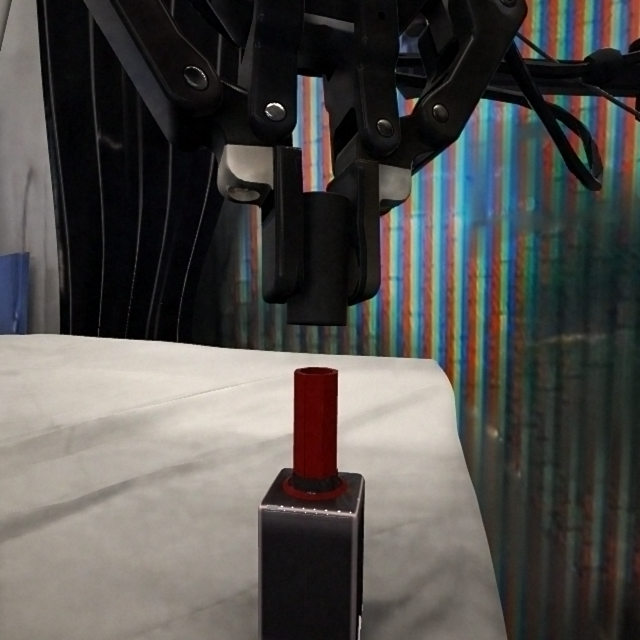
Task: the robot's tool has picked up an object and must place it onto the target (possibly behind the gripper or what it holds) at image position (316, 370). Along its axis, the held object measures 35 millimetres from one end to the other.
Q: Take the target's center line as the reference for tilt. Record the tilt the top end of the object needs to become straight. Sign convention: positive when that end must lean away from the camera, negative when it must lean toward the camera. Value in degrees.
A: -7°
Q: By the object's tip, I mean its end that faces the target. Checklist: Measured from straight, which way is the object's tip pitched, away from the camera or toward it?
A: The tip is pitched 7° toward the camera.
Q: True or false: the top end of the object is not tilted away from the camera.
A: False
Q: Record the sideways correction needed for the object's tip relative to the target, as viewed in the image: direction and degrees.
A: Right, 2°
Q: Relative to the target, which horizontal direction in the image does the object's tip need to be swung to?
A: Right
